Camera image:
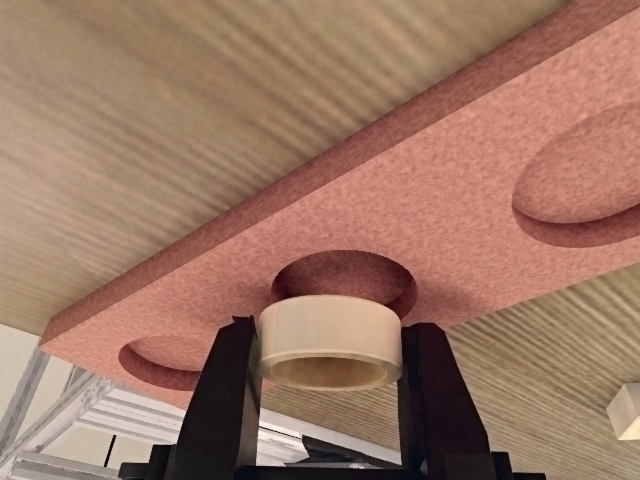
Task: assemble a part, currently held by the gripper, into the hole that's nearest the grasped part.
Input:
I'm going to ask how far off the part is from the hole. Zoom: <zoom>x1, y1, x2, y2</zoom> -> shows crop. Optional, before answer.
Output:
<zoom>140, 140, 440, 440</zoom>
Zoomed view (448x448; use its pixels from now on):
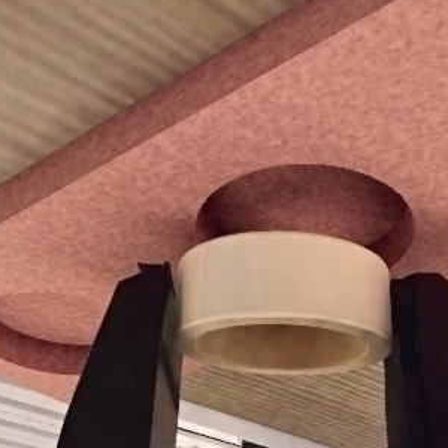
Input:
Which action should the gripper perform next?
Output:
Swing the part's tail end 11 degrees toward the viewer, pivoting on its leading end. Move the part 4.3 mm to the right. Then guide it straight in.
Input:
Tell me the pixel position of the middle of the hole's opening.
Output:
(304, 235)
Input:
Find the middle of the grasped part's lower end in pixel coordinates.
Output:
(283, 271)
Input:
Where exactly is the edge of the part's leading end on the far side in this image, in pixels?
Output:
(285, 304)
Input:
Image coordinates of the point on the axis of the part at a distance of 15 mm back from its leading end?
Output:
(281, 349)
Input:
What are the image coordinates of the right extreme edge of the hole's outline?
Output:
(415, 234)
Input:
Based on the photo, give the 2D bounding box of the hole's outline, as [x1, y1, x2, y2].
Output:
[194, 164, 415, 291]
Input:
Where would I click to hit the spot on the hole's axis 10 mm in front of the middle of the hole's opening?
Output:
(305, 277)
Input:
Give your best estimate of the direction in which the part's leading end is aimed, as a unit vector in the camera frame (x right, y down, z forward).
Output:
[0.03, -0.86, 0.50]
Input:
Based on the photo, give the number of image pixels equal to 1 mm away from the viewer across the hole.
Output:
2.8
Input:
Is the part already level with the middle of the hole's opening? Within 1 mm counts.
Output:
No
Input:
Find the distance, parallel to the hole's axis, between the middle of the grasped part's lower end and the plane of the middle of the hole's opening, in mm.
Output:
9.4 mm
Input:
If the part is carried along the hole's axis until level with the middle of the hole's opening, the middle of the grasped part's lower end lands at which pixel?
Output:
(283, 231)
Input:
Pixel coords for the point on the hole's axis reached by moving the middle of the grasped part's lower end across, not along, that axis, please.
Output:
(305, 274)
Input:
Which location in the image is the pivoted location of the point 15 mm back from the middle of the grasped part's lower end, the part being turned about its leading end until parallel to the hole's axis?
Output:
(283, 343)
